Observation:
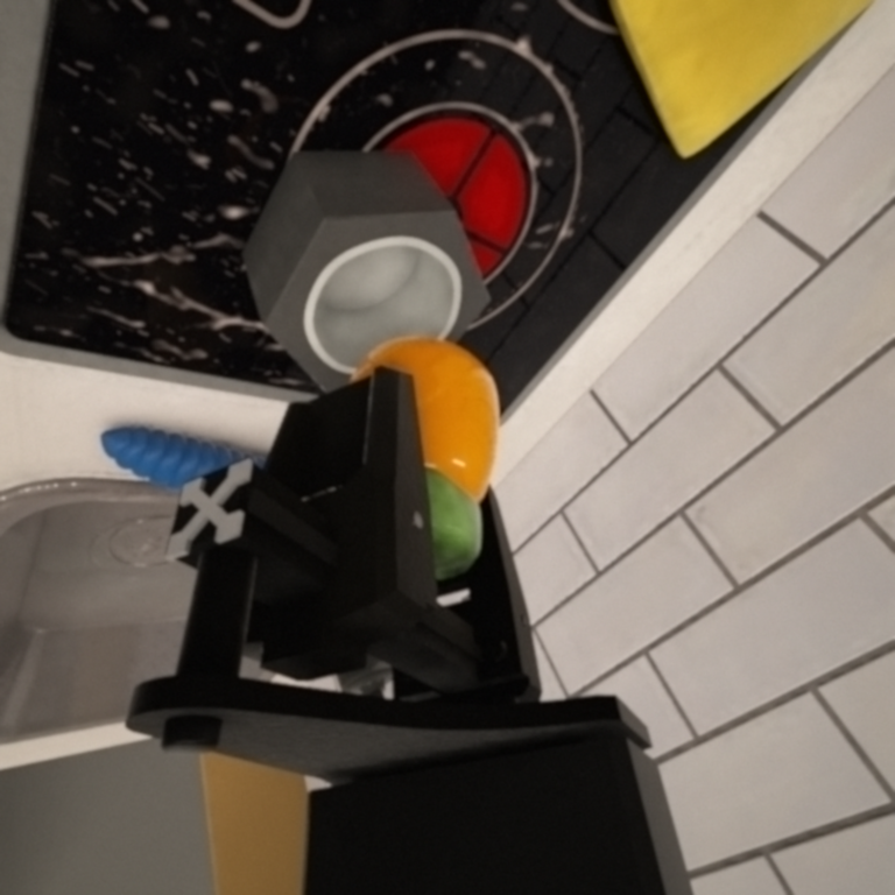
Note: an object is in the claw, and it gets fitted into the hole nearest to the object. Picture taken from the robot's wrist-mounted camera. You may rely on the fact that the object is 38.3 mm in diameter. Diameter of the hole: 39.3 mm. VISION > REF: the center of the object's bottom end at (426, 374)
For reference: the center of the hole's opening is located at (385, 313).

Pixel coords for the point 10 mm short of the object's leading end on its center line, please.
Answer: (421, 407)
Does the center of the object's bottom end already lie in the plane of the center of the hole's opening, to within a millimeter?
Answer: no
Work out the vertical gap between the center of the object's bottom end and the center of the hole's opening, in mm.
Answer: 22.3
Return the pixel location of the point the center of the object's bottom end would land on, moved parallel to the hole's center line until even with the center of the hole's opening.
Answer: (398, 319)
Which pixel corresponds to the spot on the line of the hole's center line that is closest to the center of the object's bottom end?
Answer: (414, 369)
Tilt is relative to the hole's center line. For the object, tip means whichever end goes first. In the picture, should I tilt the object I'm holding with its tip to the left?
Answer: Yes
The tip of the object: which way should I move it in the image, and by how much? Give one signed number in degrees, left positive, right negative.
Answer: 28°
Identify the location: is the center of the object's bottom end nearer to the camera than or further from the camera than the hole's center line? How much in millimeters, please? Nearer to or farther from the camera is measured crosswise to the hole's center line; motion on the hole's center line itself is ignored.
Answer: 3.8 mm further
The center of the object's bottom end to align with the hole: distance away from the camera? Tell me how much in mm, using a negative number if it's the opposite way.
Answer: -3.8
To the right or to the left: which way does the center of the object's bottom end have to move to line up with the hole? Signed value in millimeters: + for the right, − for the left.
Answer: -2.2
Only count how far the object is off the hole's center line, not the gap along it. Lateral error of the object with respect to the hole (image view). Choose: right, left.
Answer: Right
